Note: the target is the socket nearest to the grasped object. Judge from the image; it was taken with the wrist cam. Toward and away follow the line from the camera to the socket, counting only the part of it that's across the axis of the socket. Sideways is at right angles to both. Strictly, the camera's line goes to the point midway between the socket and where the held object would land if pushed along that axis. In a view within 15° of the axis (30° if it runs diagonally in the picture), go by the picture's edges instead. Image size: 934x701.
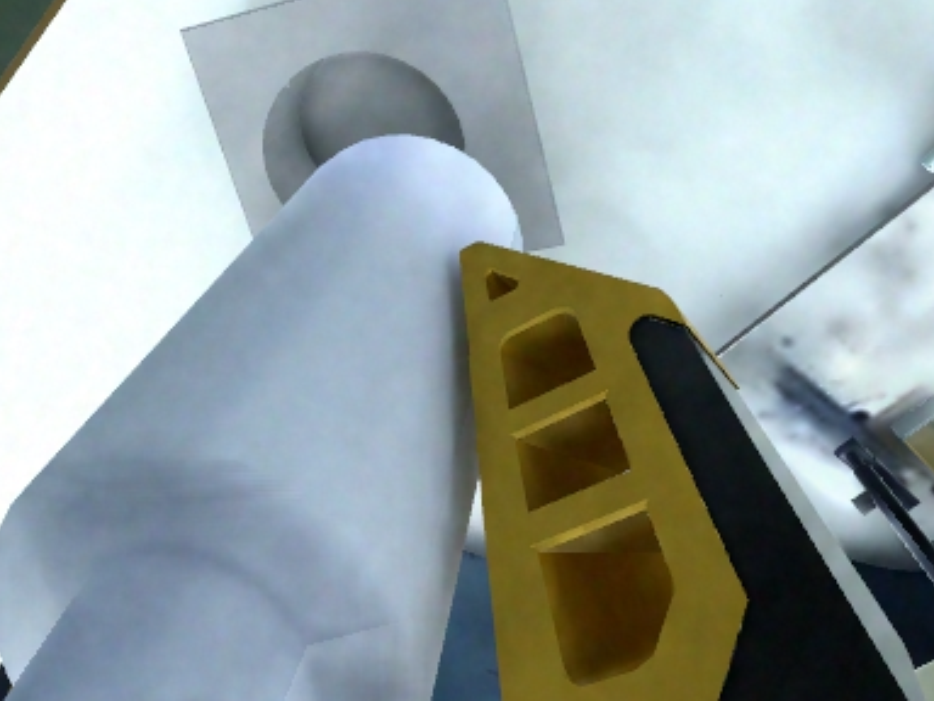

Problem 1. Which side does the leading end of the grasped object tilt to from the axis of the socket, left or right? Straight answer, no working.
Right
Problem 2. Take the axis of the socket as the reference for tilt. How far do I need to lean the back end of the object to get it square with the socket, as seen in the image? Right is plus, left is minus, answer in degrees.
5°
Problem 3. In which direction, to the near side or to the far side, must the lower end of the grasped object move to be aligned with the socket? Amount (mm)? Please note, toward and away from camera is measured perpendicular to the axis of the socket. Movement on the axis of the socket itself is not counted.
Near side, 5.6 mm
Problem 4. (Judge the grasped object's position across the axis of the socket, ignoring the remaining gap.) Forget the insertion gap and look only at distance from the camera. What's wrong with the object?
Too far from the camera.
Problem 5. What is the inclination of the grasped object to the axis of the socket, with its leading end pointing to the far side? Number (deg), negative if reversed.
1
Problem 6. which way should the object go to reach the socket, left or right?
left
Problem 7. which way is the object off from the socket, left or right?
right
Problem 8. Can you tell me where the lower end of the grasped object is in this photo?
(404, 249)
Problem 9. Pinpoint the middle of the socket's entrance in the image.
(362, 154)
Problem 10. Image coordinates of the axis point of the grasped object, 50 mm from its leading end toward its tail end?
(343, 366)
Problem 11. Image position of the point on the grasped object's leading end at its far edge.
(359, 343)
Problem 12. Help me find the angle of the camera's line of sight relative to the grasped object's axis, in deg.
25 deg
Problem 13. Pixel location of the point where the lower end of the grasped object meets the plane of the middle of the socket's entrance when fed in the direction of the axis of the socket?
(419, 198)
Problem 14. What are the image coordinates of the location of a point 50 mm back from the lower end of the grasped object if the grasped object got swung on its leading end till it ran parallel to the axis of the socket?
(366, 384)
